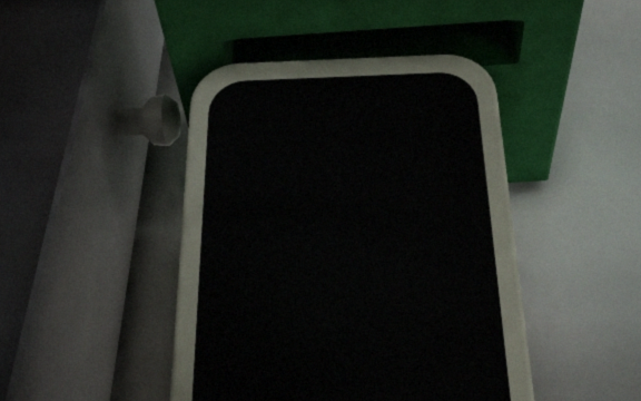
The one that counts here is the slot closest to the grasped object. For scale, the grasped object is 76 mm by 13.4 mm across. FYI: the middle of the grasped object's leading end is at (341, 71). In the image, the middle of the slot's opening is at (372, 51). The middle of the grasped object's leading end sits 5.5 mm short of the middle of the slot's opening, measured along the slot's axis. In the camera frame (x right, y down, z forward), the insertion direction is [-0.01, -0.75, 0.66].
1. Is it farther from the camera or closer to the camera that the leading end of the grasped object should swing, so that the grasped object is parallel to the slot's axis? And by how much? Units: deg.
Farther, 15°
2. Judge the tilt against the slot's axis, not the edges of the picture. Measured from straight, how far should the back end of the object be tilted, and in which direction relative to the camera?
15°, toward the camera
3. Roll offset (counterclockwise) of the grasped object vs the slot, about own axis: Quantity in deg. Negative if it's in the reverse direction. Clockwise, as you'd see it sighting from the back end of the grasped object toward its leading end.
-1
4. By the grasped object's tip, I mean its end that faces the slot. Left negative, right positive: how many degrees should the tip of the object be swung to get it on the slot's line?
-2°
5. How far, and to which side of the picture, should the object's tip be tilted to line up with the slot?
2° to the left
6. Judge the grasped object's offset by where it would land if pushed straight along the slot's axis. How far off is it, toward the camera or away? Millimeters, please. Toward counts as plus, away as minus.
-1.2 mm
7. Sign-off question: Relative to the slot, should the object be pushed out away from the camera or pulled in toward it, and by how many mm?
In toward the camera, 1.2 mm
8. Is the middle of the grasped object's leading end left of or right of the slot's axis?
Left
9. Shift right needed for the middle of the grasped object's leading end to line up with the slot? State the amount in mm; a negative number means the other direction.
8.5
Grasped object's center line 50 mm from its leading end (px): (346, 251)
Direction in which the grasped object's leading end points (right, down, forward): [0.00, -0.90, 0.45]
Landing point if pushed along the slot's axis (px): (340, 57)
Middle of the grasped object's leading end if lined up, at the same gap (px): (374, 65)
